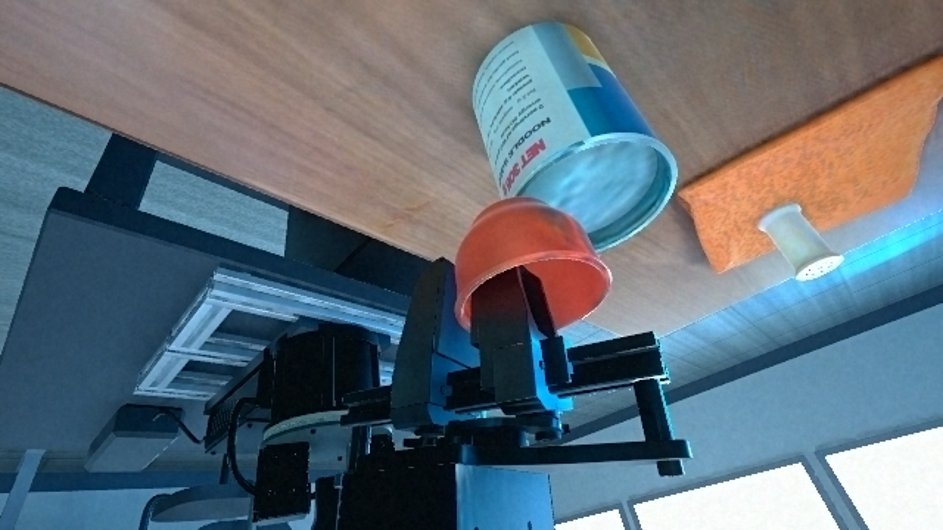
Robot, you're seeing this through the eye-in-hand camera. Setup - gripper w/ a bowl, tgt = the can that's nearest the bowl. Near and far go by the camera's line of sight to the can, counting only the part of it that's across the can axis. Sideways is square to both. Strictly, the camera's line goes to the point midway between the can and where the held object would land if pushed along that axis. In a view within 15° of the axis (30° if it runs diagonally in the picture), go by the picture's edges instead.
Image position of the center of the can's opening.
(591, 207)

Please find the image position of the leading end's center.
(511, 224)

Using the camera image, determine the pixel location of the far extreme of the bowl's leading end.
(523, 246)

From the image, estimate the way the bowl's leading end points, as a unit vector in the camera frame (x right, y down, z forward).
[-0.16, -0.80, 0.58]

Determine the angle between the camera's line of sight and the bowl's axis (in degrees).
50°

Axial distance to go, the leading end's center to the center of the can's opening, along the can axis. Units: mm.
9.0 mm

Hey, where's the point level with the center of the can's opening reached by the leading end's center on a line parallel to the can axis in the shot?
(505, 205)

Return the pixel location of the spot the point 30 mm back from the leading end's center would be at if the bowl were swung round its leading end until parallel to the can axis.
(534, 298)

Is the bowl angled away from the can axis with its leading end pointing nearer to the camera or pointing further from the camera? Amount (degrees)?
further, 1°

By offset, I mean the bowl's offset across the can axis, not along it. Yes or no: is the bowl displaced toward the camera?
Yes
